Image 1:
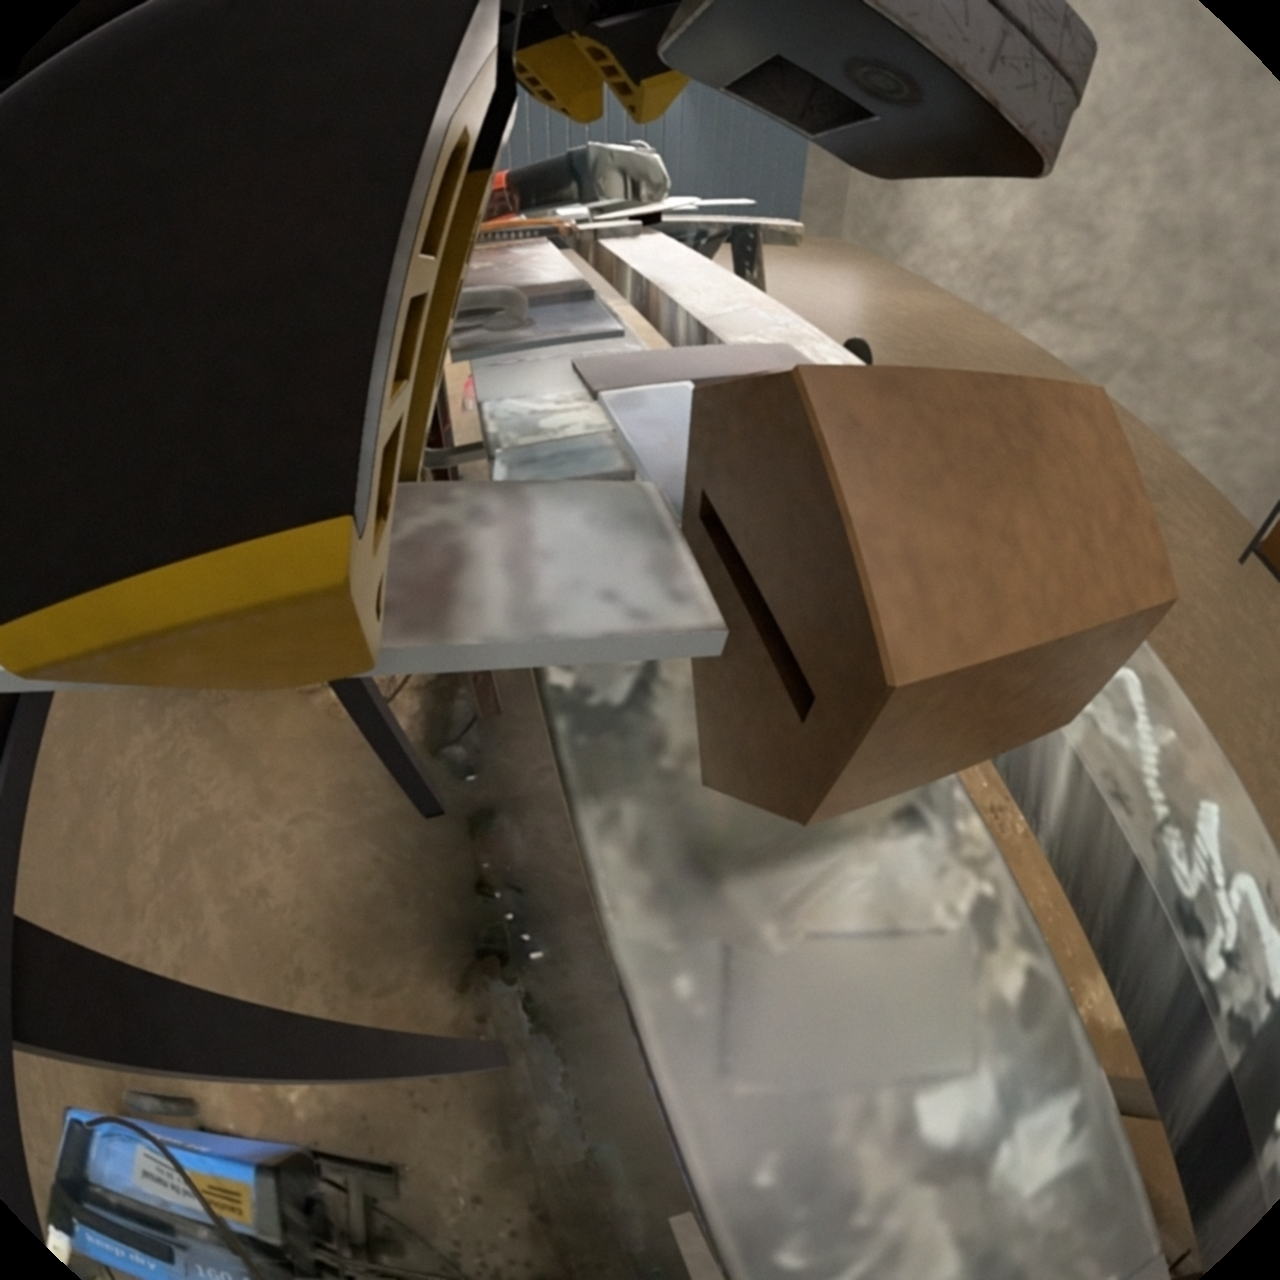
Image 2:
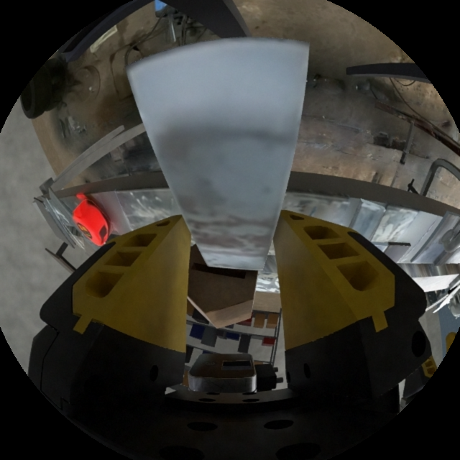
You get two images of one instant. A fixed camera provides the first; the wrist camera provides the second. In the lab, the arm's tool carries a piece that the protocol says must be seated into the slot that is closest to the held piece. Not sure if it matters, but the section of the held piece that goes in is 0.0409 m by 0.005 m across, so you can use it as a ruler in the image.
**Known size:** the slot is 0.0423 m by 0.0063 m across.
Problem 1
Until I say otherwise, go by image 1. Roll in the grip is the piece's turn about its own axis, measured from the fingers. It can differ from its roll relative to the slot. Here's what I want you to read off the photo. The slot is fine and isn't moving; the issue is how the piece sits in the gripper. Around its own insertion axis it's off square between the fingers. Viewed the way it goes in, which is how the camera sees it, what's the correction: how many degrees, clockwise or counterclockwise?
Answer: 7 degrees counterclockwise
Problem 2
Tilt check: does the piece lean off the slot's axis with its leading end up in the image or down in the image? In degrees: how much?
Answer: down, 8 deg
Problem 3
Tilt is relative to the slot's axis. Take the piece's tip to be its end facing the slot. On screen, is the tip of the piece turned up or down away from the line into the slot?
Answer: down
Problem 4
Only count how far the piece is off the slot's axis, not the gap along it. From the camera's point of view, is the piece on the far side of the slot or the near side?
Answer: The far side
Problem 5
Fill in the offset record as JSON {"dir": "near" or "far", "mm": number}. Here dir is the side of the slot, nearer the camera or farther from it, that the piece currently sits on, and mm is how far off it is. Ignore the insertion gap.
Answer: {"dir": "far", "mm": 12}
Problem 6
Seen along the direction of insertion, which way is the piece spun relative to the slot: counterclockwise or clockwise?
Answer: It's spun counterclockwise.
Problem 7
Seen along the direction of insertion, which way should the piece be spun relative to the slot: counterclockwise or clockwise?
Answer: It should be spun clockwise.
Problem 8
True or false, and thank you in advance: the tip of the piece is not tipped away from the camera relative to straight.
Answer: False
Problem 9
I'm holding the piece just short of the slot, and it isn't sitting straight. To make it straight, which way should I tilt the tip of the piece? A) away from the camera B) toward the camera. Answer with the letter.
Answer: B
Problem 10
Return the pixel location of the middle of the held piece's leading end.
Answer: (687, 555)
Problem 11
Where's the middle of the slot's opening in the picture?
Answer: (747, 590)
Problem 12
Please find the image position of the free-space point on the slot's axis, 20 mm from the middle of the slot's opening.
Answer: (610, 614)
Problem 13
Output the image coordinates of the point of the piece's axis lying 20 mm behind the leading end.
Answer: (562, 557)
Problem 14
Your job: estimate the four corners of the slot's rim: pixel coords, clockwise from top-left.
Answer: (702, 486), (815, 697), (802, 725), (698, 516)
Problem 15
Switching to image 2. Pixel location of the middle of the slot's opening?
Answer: (217, 270)
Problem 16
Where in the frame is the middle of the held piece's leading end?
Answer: (235, 265)
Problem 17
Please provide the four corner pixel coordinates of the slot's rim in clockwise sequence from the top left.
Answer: (193, 262), (246, 271), (244, 278), (191, 269)
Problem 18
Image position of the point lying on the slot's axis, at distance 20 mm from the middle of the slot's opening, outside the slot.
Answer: (213, 256)
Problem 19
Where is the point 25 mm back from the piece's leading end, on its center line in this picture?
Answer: (233, 251)
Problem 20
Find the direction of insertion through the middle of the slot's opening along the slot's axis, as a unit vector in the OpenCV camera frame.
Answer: [0.07, 0.68, 0.73]
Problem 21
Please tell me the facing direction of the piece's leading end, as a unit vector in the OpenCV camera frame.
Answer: [0.07, 0.54, 0.84]
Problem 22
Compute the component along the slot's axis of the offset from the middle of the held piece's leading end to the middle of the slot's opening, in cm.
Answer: 0.5 cm
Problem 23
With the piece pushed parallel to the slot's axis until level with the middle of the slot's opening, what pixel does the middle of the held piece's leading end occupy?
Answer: (235, 269)
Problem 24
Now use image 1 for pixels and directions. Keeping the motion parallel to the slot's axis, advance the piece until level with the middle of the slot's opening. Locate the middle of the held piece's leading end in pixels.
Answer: (715, 551)
